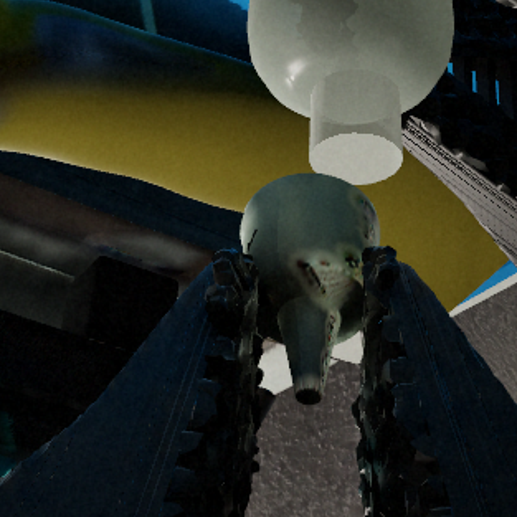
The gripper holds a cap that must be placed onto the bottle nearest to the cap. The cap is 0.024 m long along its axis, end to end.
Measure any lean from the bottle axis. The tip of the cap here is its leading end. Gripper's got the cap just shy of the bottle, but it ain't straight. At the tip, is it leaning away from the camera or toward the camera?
Away

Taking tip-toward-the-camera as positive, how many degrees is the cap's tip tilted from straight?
-20 degrees

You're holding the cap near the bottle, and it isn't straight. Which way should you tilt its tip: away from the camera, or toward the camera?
toward

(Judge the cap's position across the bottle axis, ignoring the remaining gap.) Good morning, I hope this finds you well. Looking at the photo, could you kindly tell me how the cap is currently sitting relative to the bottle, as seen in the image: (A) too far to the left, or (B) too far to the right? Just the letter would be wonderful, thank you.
A

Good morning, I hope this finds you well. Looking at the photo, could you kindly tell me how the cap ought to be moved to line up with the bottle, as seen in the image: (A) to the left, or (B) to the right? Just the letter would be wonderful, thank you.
B

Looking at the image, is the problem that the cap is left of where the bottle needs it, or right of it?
It's left of it.

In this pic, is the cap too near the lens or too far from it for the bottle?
Too near

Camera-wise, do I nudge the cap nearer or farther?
farther
